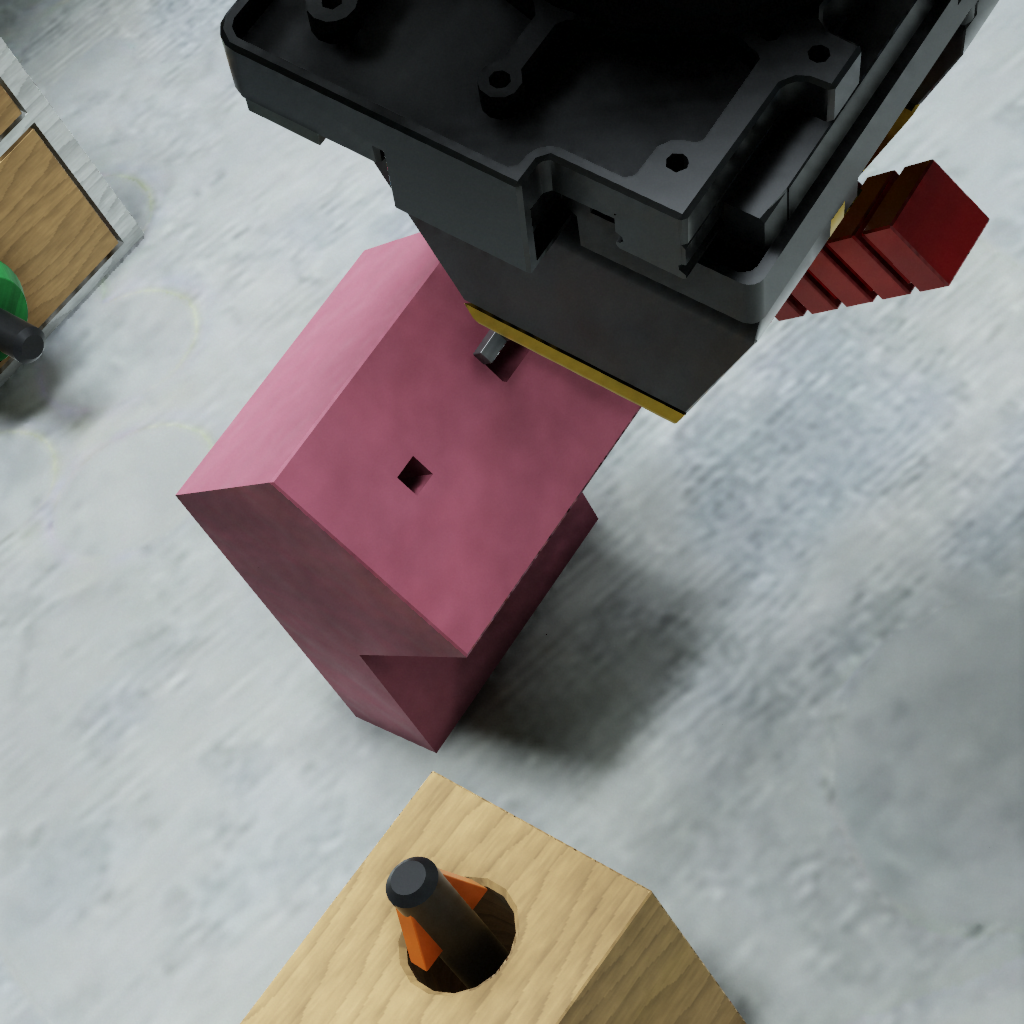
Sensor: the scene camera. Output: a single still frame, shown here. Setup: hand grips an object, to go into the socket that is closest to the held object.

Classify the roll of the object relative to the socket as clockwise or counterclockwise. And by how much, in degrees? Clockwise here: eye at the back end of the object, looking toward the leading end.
counterclockwise, 1°
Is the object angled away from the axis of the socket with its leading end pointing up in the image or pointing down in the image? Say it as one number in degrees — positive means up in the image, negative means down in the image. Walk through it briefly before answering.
Leading end at [490, 341]
50 mm back along its center line: [644, 305]
If it were straight, that would be at [642, 307]
The difference has a component of 2.2 px up in the image
At about 6.46 px/mm, that's 2.2 / 6.46 = 0.3 mm
Its back end leans asin(0.3 / 50) = 0° that way
Answer: 0
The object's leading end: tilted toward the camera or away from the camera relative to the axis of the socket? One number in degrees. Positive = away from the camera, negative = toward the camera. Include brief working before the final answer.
Leading end at [490, 341]
50 mm back along its center line: [644, 305]
If it were straight, that would be at [642, 307]
The difference has a component of 2.3 px away from the camera
At about 5.45 px/mm, that's 2.3 / 5.45 = 0.4 mm
Its back end leans asin(0.4 / 50) = 0° that way
Answer: 0
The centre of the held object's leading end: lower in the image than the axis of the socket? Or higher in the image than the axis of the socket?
higher
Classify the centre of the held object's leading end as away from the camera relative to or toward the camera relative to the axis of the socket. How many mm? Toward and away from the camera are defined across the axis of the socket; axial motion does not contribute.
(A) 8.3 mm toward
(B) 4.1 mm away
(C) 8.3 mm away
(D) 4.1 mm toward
D
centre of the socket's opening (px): [511, 344]
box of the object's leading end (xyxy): [471, 317, 509, 365]
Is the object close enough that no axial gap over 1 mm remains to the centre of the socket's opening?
yes
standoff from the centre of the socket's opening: 0.4 mm
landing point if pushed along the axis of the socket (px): [489, 341]
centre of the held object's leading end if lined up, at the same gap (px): [512, 344]
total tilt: 1°
